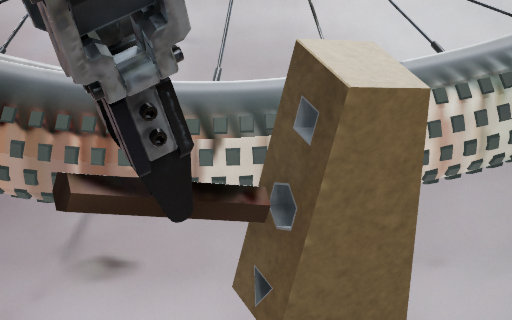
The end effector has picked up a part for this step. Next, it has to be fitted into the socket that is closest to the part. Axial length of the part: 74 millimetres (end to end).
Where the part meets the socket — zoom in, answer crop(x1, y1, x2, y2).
crop(170, 140, 340, 310)
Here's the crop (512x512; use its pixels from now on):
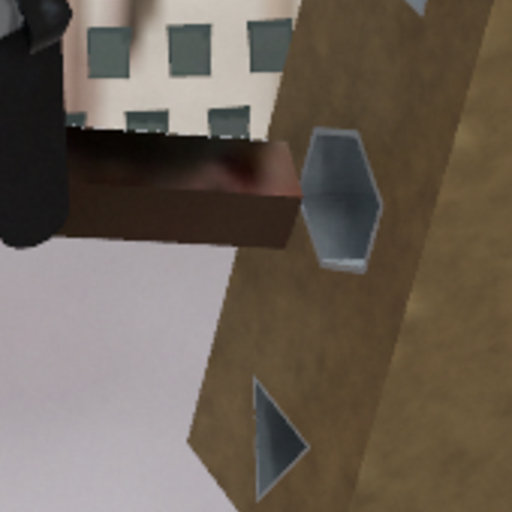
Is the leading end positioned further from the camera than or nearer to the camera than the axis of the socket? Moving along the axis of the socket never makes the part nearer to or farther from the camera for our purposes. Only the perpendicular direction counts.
further
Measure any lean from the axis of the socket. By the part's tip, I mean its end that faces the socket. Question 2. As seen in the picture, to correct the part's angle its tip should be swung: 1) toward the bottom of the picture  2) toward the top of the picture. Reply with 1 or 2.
2
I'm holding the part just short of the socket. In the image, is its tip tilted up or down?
Down
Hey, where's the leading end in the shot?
(268, 193)
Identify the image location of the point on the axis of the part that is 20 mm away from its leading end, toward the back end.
(120, 187)
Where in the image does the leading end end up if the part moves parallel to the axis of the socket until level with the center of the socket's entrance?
(328, 191)
